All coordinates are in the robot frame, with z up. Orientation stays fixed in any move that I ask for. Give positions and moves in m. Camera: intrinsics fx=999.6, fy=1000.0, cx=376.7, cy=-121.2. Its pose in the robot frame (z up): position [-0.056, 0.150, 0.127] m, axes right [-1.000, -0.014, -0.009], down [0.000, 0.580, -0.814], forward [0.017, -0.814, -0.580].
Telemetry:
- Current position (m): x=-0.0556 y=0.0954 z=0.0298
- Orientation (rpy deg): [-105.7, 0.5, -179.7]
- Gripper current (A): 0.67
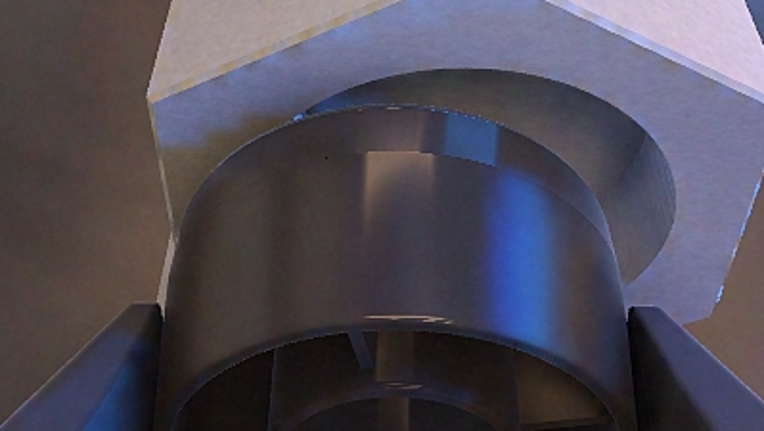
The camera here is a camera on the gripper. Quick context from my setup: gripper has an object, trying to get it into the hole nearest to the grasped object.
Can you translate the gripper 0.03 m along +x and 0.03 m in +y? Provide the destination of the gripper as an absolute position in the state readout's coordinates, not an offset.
x=-0.0256 y=0.1254 z=0.0298
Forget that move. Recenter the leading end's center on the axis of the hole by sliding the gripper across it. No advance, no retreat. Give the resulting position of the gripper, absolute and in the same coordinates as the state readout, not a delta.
x=-0.0628 y=0.0954 z=0.0300
